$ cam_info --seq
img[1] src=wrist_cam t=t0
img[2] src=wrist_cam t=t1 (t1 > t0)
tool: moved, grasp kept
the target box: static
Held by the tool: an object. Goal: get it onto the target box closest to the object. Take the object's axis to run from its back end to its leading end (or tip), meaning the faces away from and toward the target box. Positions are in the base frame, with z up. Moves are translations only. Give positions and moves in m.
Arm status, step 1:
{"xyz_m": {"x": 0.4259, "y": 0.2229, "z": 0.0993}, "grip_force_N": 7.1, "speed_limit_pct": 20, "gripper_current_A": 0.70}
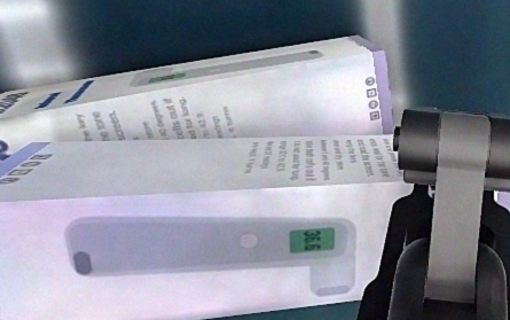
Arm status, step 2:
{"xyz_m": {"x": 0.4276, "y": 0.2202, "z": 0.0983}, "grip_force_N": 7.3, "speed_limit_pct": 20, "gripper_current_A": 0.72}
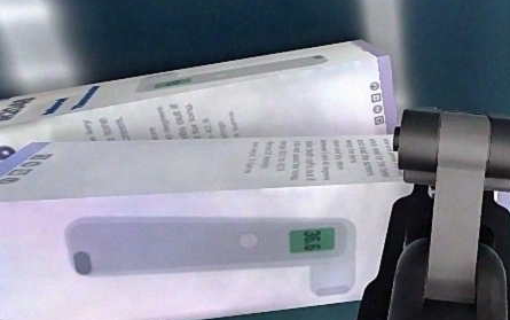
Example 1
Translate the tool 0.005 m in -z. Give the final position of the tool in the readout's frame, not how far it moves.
{"x": 0.4276, "y": 0.2202, "z": 0.0933}
